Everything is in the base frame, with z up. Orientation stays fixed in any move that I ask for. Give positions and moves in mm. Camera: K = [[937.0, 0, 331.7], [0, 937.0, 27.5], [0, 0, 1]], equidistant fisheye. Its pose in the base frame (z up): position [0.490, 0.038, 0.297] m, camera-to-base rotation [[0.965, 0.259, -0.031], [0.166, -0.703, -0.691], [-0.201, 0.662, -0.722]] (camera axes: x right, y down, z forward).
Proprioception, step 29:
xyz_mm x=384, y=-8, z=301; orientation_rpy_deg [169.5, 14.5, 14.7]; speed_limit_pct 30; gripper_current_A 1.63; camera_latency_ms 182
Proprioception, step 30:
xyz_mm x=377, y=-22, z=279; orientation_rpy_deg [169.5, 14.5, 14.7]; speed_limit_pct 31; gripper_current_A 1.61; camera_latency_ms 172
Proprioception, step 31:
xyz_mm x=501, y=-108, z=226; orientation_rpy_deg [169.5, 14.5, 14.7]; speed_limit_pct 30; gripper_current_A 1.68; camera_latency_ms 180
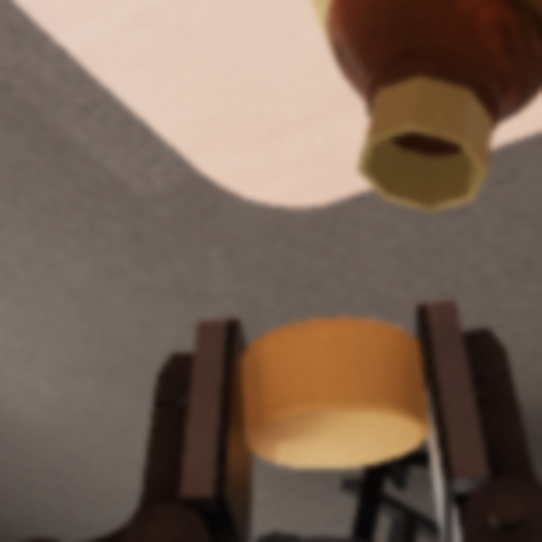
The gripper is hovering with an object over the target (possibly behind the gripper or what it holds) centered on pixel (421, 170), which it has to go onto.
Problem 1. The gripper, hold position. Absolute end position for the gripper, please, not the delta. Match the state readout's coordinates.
x=501, y=-108, z=226
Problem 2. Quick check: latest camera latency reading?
180 ms
